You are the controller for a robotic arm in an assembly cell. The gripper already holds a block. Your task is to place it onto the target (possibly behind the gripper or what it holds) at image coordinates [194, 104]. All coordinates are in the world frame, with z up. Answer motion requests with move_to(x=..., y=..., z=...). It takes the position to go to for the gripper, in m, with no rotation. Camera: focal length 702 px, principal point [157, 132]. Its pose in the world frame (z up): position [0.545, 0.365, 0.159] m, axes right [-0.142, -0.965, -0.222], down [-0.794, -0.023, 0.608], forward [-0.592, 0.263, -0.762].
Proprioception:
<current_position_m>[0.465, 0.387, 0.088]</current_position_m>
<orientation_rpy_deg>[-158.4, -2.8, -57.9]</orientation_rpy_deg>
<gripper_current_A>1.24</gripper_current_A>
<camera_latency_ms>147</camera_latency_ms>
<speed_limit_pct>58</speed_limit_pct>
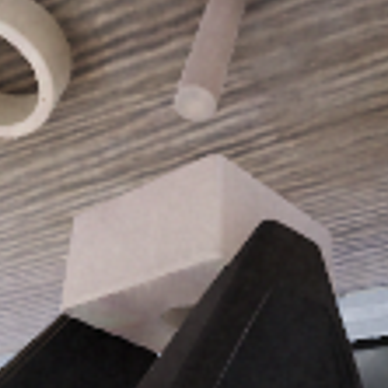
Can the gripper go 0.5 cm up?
move_to(x=0.465, y=0.387, z=0.093)
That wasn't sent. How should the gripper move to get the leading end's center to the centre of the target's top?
move_to(x=0.465, y=0.394, z=0.056)
